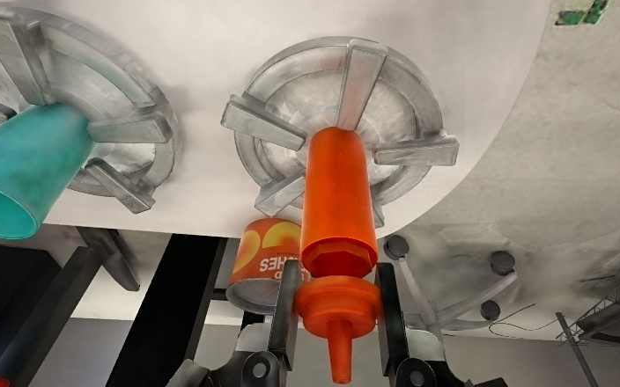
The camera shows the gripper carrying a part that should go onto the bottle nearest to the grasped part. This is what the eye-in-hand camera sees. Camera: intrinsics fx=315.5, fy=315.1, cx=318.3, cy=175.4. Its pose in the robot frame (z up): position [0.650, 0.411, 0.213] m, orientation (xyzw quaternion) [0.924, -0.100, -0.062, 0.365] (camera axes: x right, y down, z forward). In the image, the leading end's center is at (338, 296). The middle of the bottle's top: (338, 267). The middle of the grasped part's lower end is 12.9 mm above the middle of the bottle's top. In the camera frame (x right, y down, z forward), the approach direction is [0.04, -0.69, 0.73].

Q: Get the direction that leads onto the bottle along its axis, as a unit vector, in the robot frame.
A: [0.00, 0.00, -1.00]
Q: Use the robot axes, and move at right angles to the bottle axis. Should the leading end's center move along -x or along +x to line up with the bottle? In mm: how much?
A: 0 mm
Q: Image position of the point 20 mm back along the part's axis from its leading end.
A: (338, 349)
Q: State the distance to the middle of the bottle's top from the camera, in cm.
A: 14.5 cm
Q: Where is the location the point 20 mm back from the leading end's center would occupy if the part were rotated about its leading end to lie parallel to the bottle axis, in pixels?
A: (338, 349)
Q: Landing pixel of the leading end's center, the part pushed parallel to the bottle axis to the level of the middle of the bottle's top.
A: (338, 268)
